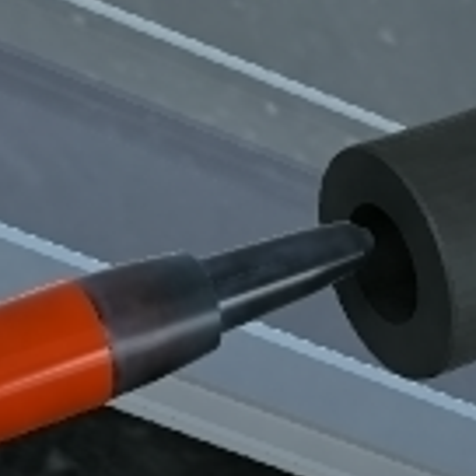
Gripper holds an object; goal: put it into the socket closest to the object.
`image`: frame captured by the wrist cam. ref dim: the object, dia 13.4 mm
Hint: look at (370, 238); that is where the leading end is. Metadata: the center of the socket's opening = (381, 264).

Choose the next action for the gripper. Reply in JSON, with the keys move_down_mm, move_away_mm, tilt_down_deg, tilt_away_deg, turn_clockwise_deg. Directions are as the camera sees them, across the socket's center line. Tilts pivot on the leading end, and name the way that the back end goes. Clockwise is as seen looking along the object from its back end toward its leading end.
{"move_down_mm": 3.1, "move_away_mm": 3.5, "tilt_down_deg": -1, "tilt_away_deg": 1, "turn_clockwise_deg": 0}

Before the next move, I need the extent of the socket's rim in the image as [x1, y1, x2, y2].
[347, 202, 417, 325]

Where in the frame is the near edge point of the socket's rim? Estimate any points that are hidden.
(410, 254)

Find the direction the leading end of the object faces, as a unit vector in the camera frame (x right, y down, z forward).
[0.85, -0.22, 0.48]

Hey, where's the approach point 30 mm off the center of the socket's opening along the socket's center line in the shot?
(149, 345)

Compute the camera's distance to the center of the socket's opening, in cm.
23.1 cm

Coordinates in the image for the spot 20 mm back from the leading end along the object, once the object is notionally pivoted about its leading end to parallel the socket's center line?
(216, 291)

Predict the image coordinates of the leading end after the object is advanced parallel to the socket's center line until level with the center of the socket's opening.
(386, 233)
